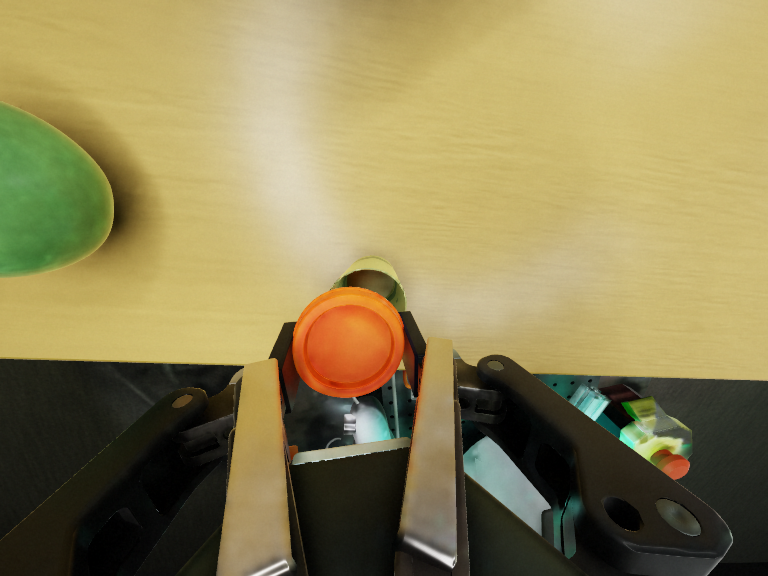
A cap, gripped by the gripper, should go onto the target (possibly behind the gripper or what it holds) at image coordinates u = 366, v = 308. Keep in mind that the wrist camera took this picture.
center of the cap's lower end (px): (349, 341)
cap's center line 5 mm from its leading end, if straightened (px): (348, 347)
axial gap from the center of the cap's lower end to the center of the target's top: 23.9 mm
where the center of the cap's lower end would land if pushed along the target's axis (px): (351, 317)
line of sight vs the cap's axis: 27°
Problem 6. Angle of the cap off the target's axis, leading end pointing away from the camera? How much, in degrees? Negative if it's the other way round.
6
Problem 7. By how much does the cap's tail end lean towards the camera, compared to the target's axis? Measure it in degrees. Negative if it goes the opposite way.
6
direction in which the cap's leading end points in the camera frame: [-0.10, -0.26, 0.96]
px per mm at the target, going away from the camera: 1.7
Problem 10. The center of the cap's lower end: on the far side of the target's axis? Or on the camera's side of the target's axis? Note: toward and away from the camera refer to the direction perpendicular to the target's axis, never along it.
far side
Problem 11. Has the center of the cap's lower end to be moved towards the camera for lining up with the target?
yes
